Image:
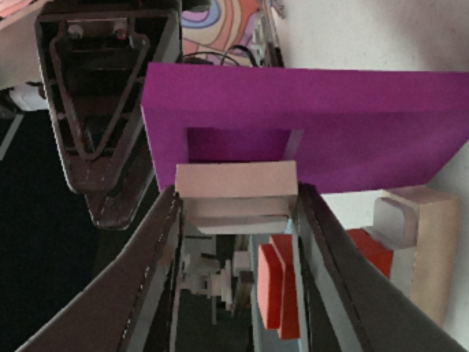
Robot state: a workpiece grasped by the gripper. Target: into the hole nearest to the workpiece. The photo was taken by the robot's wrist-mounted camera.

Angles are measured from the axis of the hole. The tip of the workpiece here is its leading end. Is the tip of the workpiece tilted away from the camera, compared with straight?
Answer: No
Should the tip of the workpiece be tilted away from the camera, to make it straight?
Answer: Yes
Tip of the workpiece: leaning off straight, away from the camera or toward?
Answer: Toward
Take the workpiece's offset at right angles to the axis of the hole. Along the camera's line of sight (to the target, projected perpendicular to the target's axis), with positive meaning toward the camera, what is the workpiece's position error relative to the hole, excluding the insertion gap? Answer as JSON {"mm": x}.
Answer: {"mm": -2.9}
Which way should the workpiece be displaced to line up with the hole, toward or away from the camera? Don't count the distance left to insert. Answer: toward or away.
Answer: toward
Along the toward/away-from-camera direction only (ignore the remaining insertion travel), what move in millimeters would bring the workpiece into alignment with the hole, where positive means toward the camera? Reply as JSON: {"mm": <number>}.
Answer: {"mm": 2.9}
